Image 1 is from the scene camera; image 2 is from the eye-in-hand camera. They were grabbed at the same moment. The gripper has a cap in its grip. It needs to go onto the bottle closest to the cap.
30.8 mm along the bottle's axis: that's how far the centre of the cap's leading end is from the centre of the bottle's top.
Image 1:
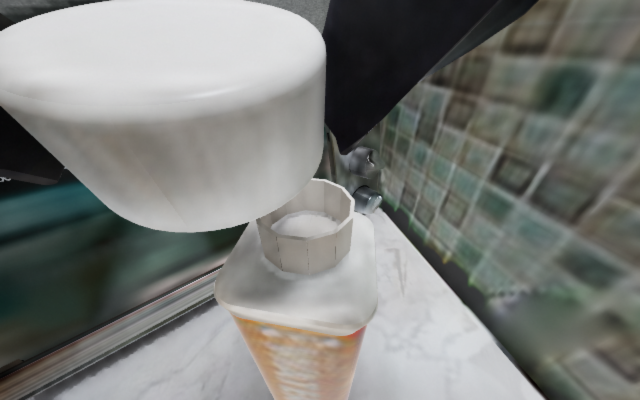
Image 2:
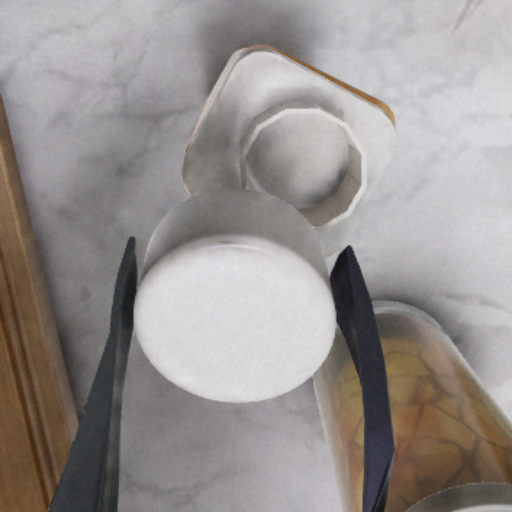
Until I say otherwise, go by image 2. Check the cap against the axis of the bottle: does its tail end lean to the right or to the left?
left
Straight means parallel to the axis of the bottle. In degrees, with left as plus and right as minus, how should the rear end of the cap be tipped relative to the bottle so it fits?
-4°
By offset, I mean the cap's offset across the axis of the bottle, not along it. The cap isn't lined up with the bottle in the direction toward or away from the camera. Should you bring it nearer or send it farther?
Nearer
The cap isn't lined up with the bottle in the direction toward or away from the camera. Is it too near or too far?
Too far
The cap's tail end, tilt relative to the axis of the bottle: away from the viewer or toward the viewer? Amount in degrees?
away, 15°
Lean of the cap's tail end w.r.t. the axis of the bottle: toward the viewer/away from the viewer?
away
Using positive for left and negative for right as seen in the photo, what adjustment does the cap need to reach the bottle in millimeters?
-23.3 mm
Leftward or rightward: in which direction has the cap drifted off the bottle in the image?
Leftward
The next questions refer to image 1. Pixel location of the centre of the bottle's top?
(305, 203)
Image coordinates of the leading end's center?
(222, 147)
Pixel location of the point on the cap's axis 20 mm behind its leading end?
(182, 32)
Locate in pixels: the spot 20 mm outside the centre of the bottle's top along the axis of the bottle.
(301, 153)
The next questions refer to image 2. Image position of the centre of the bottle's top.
(303, 170)
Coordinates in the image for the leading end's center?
(234, 263)
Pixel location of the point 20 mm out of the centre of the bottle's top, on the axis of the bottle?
(314, 190)
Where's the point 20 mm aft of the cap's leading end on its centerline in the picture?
(234, 329)
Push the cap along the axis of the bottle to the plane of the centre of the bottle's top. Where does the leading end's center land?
(233, 219)
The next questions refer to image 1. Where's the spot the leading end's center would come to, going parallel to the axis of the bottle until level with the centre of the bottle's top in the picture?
(251, 246)
